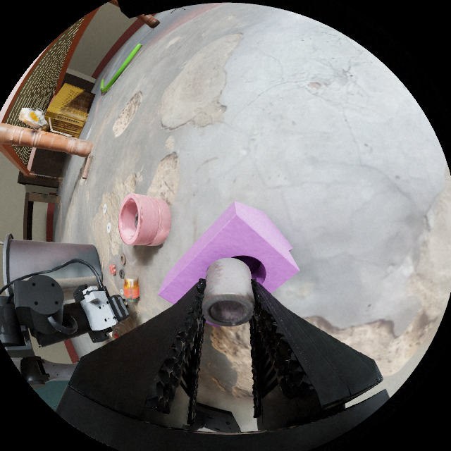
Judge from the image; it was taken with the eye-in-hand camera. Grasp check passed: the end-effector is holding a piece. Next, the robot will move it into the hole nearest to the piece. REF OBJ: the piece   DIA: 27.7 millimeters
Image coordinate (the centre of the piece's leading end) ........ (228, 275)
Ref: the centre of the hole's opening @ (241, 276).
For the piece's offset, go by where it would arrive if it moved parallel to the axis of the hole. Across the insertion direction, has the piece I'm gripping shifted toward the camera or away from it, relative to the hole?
It has shifted toward the camera.
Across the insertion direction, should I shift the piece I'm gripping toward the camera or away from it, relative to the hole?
I should shift it away from the camera.
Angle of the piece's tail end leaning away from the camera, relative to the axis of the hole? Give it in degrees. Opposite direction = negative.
+1
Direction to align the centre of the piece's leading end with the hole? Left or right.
Right
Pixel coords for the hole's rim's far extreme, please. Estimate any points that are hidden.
(241, 294)
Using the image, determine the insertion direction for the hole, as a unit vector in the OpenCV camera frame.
[0.01, -0.38, 0.92]
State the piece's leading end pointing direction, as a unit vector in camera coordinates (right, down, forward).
[0.01, -0.40, 0.92]
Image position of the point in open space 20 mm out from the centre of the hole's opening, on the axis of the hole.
(243, 299)
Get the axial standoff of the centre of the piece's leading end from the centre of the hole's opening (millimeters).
1.1 mm
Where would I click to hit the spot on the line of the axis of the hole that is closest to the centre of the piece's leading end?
(241, 277)
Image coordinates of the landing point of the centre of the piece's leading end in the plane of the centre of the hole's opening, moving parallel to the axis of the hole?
(228, 274)
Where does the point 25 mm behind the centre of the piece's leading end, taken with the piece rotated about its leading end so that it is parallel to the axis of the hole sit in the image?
(228, 305)
